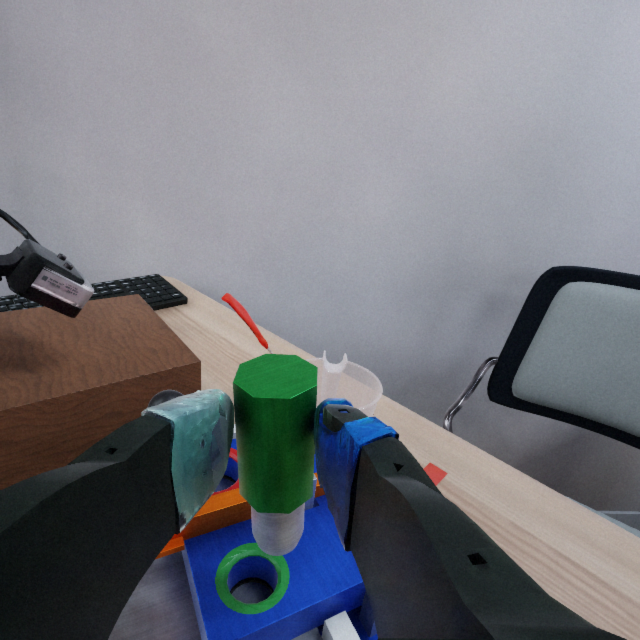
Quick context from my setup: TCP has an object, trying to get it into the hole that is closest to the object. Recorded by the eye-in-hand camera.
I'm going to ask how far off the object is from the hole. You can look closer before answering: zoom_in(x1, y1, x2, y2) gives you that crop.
zoom_in(110, 270, 480, 640)
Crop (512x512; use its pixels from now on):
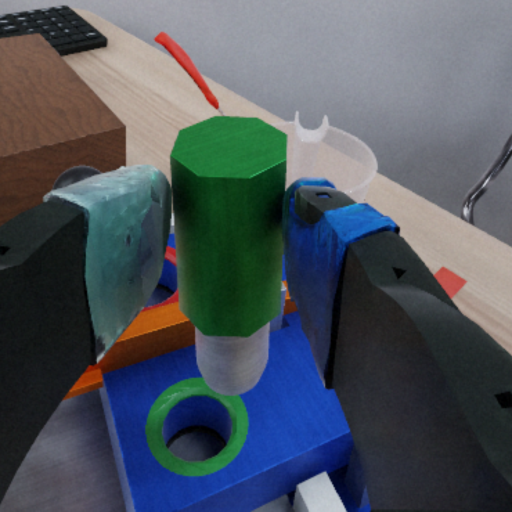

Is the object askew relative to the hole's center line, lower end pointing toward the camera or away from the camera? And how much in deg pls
0 degrees

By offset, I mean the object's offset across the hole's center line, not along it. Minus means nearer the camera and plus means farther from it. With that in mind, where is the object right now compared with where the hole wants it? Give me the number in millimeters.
-5 mm

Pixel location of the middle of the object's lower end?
[232, 368]

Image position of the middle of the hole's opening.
[197, 422]

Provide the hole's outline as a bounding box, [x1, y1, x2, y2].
[159, 389, 234, 461]

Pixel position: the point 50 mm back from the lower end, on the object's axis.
[231, 199]

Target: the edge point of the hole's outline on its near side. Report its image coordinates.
[193, 461]

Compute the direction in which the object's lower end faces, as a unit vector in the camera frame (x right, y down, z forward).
[-0.04, 0.91, 0.42]

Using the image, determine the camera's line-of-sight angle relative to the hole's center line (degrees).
34 degrees

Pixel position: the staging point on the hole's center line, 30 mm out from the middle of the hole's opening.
[203, 342]

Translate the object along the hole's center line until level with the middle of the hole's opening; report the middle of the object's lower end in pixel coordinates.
[225, 441]
